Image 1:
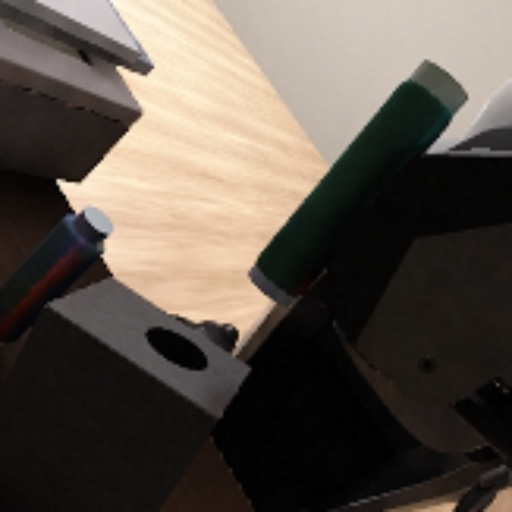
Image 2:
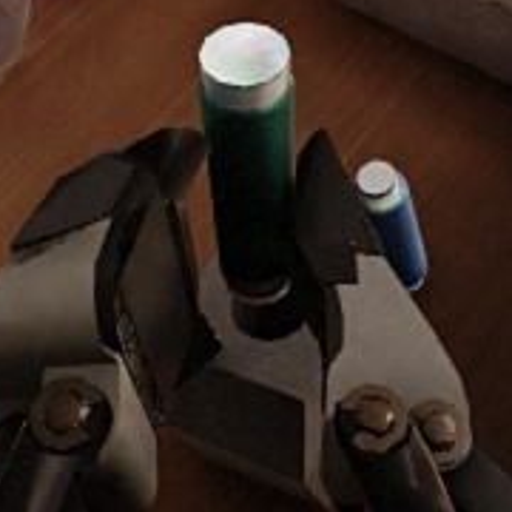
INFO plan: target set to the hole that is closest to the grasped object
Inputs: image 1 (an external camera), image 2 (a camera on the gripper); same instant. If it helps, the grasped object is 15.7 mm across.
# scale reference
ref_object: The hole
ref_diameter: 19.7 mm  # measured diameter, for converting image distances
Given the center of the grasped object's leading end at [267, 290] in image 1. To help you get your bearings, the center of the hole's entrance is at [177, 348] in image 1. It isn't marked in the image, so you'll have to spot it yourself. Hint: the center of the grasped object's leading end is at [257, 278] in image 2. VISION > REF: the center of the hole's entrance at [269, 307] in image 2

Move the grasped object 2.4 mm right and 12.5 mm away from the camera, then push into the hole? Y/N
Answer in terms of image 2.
No. Tilt the grasped object's tail end 8 degrees away from the camera, pivoting on its leading end. Then make that move, and slide it straight in.
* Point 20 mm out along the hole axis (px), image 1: [213, 289]
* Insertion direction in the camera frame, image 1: [-0.51, 0.80, 0.32]
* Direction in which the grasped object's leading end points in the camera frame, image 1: [-0.63, 0.73, 0.26]
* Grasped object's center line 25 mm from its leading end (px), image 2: [253, 210]
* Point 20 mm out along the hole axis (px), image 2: [267, 254]
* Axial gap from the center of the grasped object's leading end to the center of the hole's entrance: 27.0 mm
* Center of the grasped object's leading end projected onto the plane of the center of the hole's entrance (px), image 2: [261, 351]
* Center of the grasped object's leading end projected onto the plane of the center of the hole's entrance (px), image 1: [217, 368]
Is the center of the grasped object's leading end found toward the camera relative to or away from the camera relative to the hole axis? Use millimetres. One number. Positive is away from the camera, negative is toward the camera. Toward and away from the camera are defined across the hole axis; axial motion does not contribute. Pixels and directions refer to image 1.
2.7
